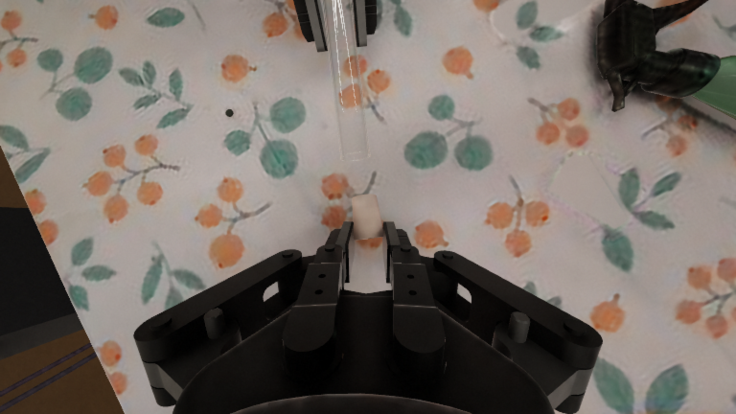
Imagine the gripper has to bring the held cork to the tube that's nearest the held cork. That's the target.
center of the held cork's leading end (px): [364, 196]
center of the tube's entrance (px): [355, 157]
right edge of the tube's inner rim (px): [368, 156]
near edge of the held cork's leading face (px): [364, 194]
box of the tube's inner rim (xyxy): [342, 153, 368, 161]
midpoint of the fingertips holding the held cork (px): [368, 240]
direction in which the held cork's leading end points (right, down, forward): [-0.12, -0.98, 0.14]
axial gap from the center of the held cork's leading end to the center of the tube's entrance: 25.8 mm
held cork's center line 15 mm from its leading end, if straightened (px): [366, 219]
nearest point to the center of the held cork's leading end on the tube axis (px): [360, 197]
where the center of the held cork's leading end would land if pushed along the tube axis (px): [359, 157]
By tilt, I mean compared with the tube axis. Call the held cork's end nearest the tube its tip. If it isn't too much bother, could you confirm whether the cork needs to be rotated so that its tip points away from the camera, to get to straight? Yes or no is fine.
No
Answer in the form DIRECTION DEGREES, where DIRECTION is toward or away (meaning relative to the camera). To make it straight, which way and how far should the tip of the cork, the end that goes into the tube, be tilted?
toward 5
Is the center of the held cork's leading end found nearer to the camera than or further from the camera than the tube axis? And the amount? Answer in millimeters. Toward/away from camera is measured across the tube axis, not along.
Unclear from this view: probably between 6.0 mm nearer and 4.0 mm further. I'd look again from closer, or from another side.
